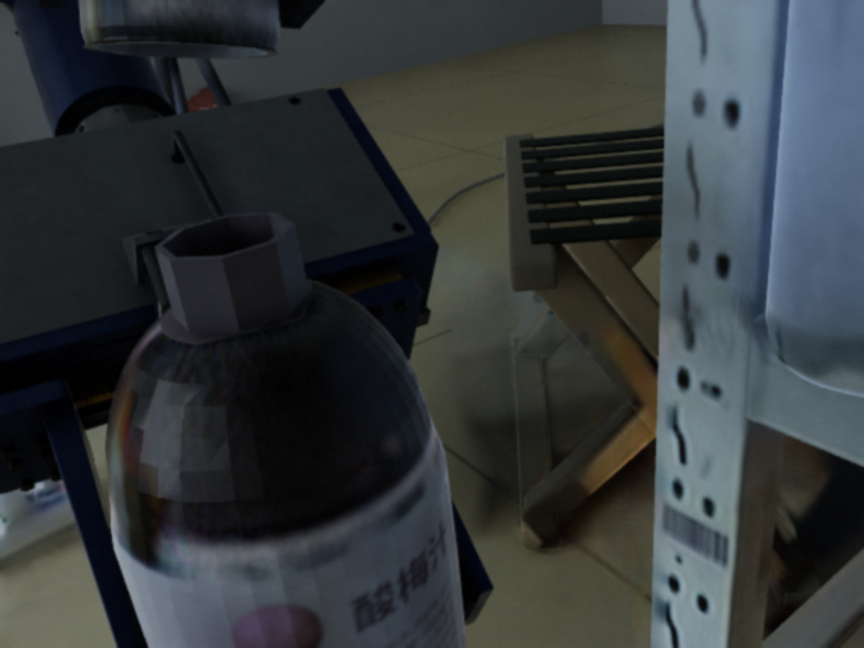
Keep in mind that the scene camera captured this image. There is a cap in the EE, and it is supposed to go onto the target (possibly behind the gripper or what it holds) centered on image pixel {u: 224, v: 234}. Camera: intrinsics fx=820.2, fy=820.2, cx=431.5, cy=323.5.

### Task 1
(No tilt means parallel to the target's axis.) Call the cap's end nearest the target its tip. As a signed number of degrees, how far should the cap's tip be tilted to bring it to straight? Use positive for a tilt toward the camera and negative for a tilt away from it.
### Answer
-10°

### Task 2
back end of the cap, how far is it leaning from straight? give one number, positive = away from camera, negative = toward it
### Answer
+10°

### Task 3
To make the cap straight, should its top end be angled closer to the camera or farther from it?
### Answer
It should be angled closer to the camera.

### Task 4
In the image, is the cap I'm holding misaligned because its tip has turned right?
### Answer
No

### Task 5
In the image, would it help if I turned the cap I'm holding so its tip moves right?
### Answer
Yes

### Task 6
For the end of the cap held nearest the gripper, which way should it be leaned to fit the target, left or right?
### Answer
left

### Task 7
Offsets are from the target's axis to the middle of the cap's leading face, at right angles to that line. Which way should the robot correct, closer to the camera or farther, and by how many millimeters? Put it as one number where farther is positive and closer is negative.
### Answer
+2.7 mm
